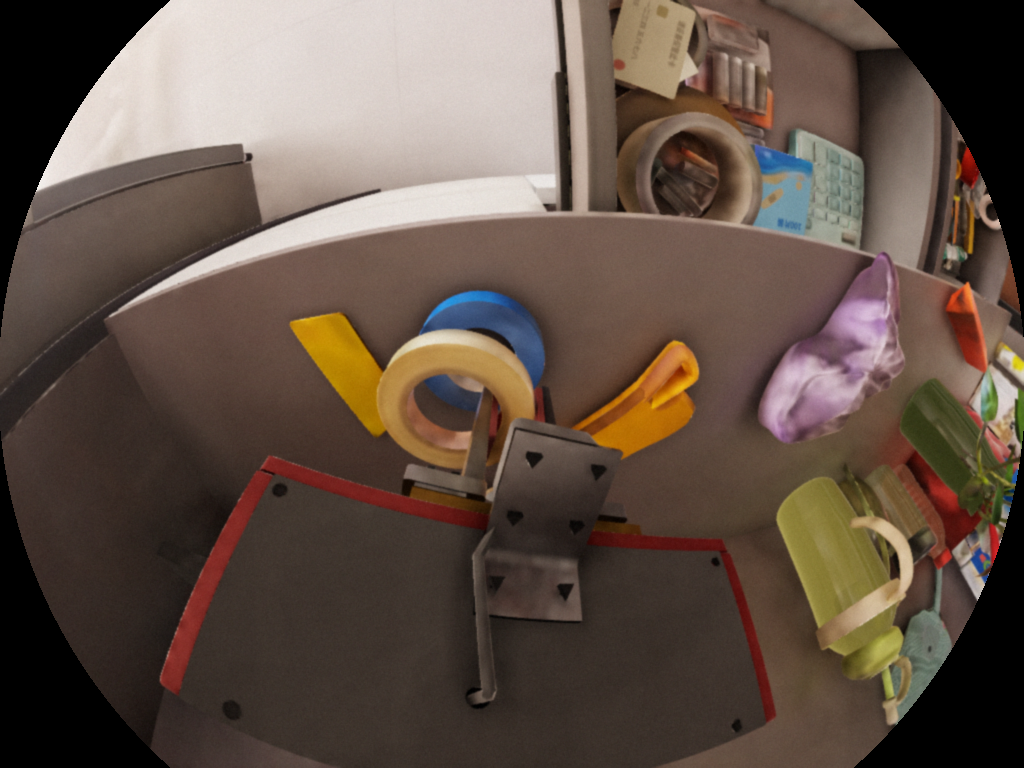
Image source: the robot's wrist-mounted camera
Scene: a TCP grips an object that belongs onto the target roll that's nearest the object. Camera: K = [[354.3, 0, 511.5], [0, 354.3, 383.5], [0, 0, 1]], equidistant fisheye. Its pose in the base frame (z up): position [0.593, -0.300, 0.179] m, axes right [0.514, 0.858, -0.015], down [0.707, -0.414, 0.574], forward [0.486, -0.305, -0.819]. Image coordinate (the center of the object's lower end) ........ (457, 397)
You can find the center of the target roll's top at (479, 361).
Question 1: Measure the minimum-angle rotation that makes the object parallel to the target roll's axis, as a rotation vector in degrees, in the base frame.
[0, 1, 0]

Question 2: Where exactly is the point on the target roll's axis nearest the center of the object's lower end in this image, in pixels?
(473, 395)

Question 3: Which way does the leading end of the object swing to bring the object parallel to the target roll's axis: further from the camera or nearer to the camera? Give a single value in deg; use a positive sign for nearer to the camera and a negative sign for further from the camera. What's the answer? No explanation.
1

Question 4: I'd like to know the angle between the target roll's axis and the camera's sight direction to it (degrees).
32

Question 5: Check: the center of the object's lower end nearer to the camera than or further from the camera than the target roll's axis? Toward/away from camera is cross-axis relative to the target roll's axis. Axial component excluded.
Further

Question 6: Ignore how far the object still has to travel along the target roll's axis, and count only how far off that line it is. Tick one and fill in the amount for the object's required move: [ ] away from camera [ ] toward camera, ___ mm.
Toward camera, 3 mm

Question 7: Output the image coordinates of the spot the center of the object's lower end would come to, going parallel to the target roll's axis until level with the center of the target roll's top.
(465, 364)

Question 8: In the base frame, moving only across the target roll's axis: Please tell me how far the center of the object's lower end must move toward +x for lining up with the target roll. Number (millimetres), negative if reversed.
3

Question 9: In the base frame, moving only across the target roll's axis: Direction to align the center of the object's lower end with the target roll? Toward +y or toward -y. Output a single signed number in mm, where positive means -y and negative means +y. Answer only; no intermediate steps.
-7

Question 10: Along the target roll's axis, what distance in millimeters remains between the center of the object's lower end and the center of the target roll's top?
30 mm

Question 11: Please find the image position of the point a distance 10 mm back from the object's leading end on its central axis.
(454, 410)

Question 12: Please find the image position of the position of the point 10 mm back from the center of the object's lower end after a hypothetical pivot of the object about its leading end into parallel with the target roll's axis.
(454, 411)

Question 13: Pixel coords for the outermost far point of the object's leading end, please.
(448, 449)

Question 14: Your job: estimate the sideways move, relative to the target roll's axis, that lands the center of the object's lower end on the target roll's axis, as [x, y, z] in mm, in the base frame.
[2.7, 7.4, 0.0]
